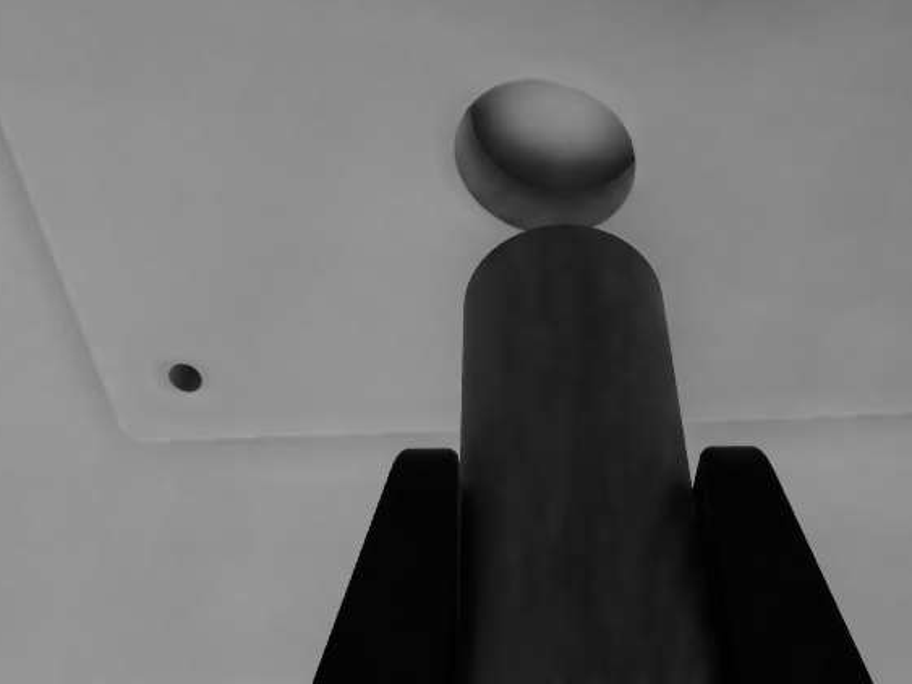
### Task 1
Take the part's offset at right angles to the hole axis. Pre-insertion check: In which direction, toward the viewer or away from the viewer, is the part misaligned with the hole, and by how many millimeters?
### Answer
Toward the viewer, 4.1 mm
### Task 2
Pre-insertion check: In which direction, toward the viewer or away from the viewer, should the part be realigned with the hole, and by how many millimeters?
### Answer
Away from the viewer, 4.1 mm
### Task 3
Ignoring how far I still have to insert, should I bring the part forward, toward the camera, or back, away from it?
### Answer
I should bring it back.
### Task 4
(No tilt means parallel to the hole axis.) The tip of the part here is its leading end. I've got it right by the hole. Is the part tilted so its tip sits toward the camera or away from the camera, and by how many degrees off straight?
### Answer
Tip away from the camera, 6°
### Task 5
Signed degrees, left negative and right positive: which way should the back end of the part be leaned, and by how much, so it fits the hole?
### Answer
-11°
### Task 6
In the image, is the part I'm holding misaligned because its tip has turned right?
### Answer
No
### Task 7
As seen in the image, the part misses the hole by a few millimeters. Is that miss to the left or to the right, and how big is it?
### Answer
To the right, 5.3 mm
